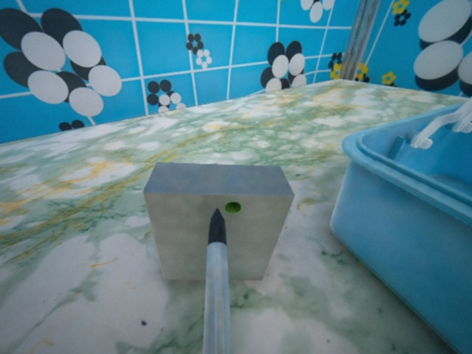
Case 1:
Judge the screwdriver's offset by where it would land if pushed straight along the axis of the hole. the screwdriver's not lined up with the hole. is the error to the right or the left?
to the left
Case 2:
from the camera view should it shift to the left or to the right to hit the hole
to the right
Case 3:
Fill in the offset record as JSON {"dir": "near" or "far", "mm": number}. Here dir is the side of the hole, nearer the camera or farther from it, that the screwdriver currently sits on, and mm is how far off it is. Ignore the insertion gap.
{"dir": "near", "mm": 6}
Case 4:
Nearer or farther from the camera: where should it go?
farther
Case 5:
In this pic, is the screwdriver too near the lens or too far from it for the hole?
Too near
